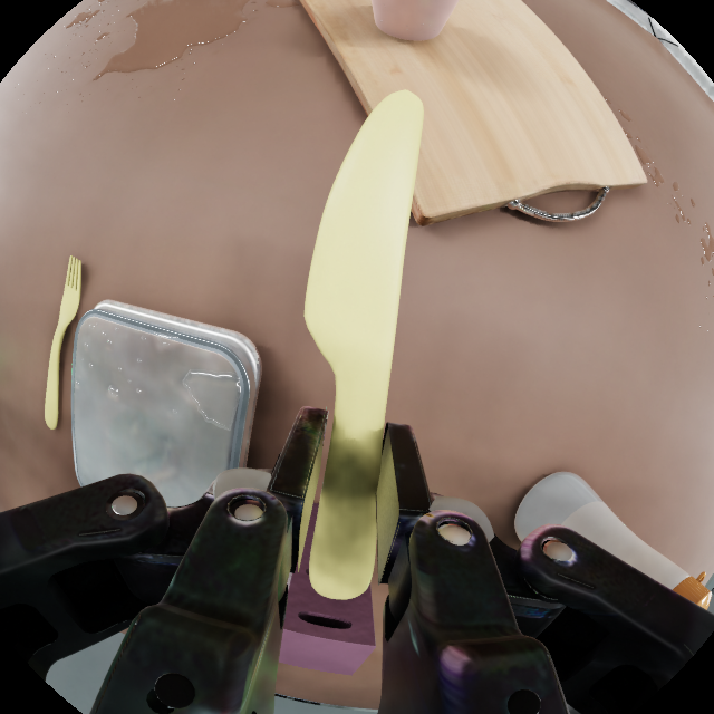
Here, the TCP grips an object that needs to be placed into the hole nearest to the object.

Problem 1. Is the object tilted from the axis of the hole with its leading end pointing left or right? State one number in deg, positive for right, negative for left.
10
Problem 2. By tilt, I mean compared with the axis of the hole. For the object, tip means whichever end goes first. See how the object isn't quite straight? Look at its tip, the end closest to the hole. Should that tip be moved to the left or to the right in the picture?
Left
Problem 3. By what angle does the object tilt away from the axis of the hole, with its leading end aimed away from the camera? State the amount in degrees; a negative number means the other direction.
11
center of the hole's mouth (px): (325, 620)
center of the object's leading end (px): (337, 597)
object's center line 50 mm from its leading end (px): (349, 510)
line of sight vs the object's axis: 33 deg
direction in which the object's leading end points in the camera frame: [-0.11, 0.97, 0.21]
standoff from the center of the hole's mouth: 19 mm
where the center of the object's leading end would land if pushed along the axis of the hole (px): (324, 620)
